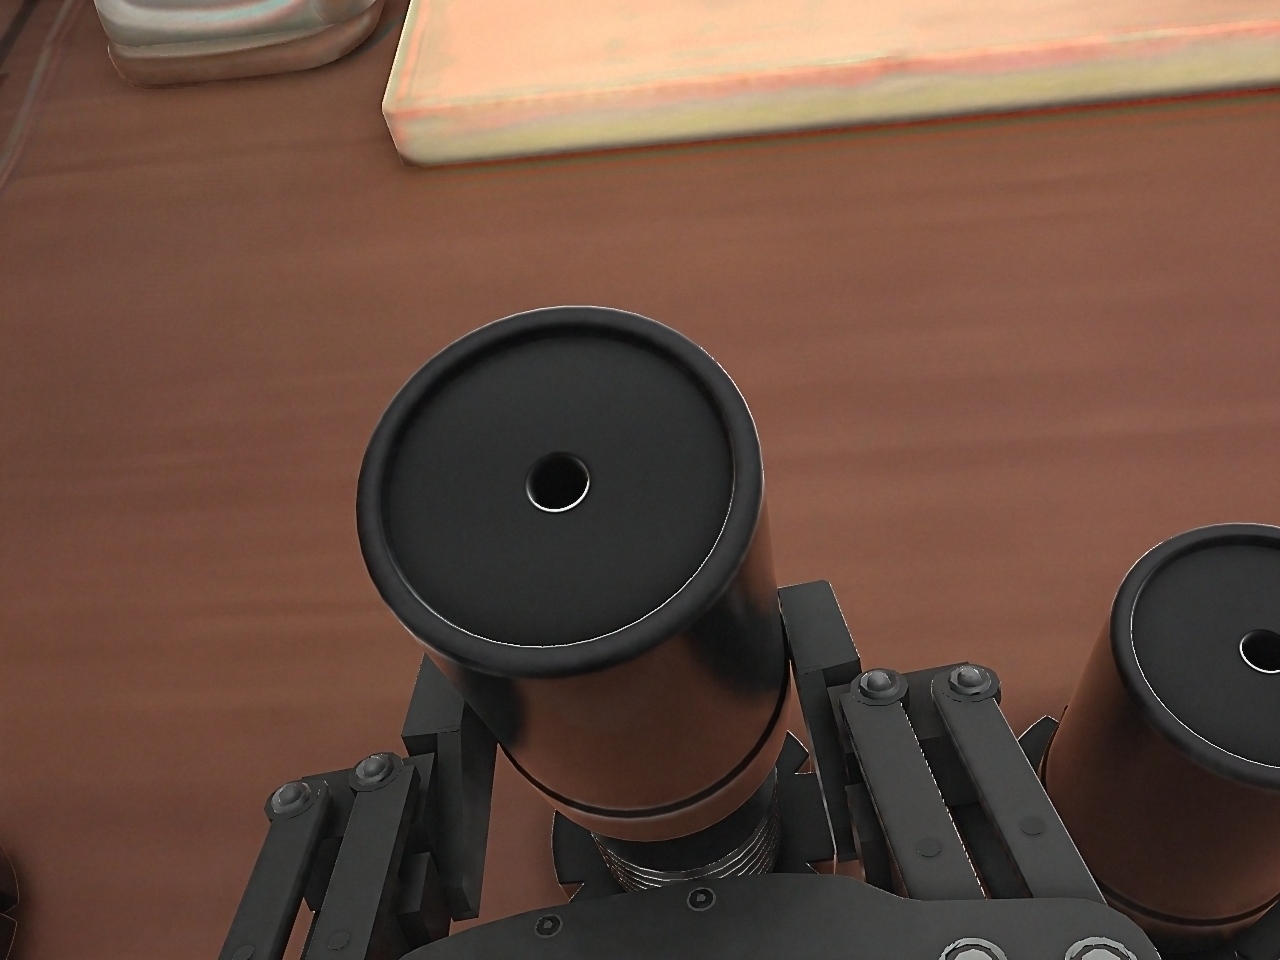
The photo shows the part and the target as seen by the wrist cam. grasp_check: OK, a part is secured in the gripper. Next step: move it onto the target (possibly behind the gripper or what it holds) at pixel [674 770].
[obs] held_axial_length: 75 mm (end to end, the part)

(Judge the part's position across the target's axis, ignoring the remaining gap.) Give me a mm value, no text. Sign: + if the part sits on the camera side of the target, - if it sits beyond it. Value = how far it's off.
0.7

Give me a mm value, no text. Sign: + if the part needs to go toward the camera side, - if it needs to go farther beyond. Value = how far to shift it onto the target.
-0.7

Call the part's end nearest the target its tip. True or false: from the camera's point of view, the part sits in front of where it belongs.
True

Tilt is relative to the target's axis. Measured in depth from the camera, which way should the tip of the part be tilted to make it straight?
Toward the camera
